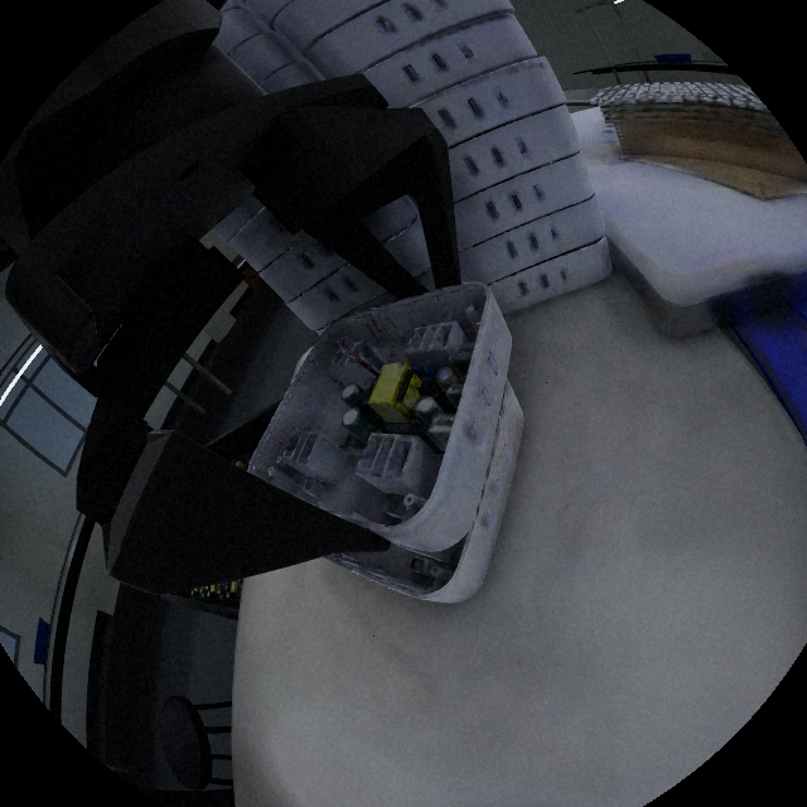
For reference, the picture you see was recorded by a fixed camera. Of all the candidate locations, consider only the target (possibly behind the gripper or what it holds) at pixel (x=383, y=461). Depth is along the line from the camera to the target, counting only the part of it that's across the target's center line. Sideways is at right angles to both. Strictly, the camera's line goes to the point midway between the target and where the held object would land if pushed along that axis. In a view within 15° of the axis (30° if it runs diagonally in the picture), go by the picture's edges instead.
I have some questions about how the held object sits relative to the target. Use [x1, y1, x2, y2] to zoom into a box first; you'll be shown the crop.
[180, 240, 660, 720]
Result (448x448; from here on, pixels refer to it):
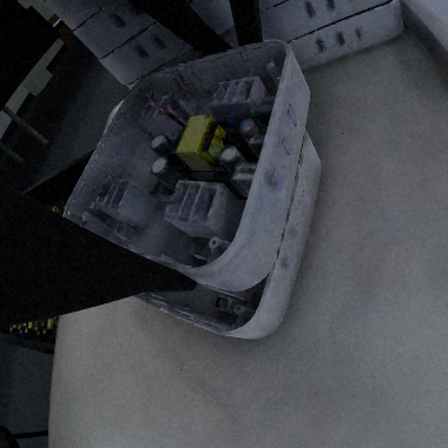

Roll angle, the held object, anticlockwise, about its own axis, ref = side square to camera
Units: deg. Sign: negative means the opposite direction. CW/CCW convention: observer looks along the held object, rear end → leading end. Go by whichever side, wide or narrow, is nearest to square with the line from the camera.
32

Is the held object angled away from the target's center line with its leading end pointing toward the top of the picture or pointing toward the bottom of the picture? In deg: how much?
0°
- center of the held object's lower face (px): x=195, y=168
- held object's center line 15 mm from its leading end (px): x=175, y=149
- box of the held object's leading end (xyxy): [94, 76, 314, 299]
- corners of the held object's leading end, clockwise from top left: x=163, y=104, x=314, y=76, x=264, y=299, x=94, y=247
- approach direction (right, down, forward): [0.52, 0.57, 0.64]
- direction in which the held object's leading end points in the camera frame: [0.53, 0.56, 0.64]
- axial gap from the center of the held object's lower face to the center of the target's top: 9.0 mm
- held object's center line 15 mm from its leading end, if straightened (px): x=175, y=149
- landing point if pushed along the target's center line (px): x=206, y=179
